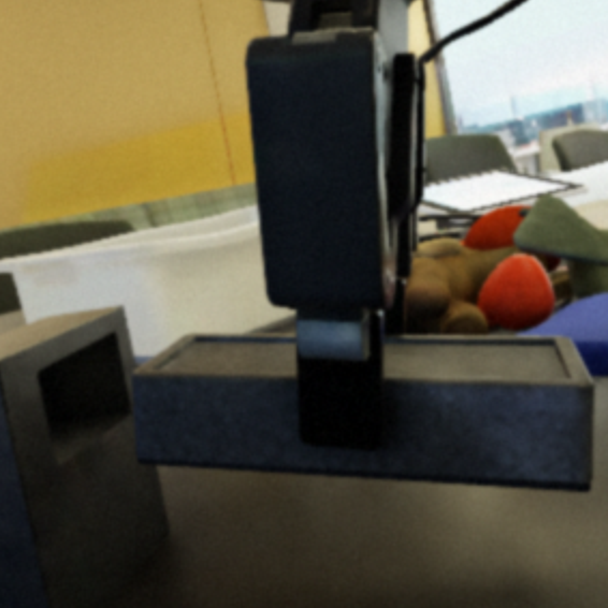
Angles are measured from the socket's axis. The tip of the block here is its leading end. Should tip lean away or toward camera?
away
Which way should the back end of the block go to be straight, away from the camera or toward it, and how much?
Toward the camera, 4 degrees.
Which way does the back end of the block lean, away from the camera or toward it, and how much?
Away from the camera, 4 degrees.
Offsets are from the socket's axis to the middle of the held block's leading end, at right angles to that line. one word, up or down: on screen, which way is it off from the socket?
down
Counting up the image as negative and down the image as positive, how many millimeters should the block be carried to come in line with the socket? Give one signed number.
-2.6 mm
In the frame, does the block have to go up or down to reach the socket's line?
It has to go up in the frame.
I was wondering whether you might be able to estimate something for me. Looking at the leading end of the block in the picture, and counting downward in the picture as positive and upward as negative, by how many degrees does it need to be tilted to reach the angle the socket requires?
+7°
